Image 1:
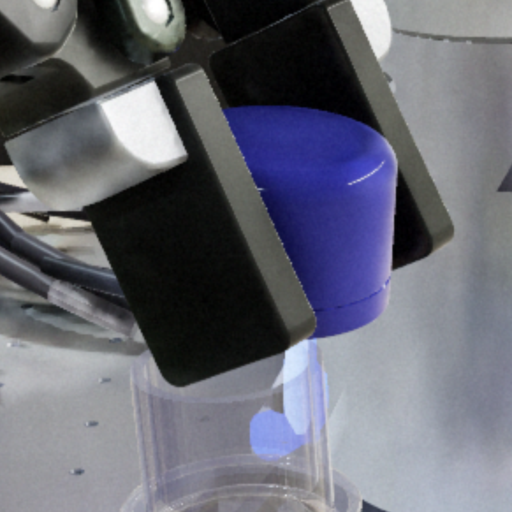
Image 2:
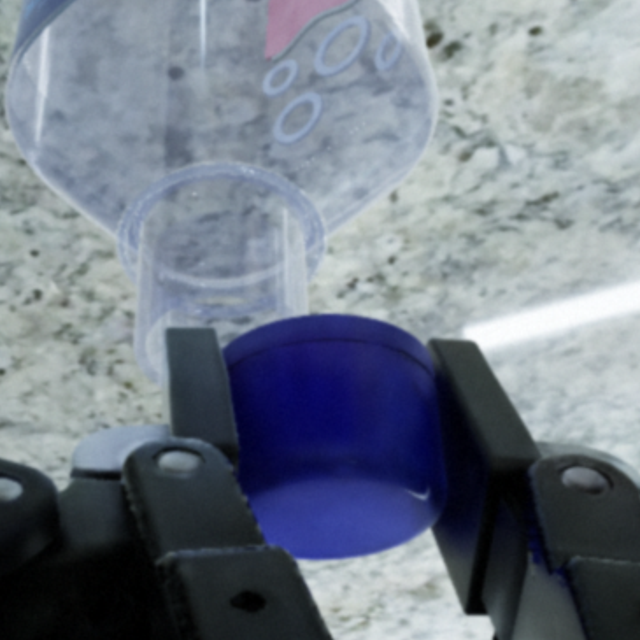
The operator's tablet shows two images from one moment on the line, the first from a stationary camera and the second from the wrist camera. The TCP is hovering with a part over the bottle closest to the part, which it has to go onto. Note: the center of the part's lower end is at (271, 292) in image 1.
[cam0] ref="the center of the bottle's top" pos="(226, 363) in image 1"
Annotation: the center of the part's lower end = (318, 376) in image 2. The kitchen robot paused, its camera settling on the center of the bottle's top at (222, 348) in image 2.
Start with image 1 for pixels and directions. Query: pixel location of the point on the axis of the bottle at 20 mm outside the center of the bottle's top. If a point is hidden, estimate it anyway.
(212, 218)

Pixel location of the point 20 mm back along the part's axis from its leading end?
(279, 151)

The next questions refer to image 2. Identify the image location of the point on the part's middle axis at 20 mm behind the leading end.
(328, 507)

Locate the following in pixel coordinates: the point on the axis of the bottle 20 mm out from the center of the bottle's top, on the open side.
(222, 464)

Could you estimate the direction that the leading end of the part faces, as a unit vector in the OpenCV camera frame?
[0.00, -0.84, 0.55]

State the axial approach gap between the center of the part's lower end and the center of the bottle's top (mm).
4.8 mm

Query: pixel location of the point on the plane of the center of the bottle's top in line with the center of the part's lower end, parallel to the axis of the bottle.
(316, 349)

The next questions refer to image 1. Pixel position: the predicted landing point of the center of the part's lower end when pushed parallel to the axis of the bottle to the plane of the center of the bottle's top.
(274, 326)

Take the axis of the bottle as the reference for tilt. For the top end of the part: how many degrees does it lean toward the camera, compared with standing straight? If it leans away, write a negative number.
+3°

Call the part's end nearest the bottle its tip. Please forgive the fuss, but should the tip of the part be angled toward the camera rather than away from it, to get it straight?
Yes

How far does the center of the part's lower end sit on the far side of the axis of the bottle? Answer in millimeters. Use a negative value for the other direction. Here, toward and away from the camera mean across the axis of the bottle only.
11.6

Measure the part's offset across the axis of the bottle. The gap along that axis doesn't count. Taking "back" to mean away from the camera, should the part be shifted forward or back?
forward

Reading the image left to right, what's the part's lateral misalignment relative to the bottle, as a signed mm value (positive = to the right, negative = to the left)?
+6.8 mm

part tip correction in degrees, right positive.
7

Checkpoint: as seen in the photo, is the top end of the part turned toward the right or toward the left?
right

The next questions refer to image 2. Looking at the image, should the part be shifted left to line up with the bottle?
Yes

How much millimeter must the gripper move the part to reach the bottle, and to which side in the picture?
13.4 mm to the left
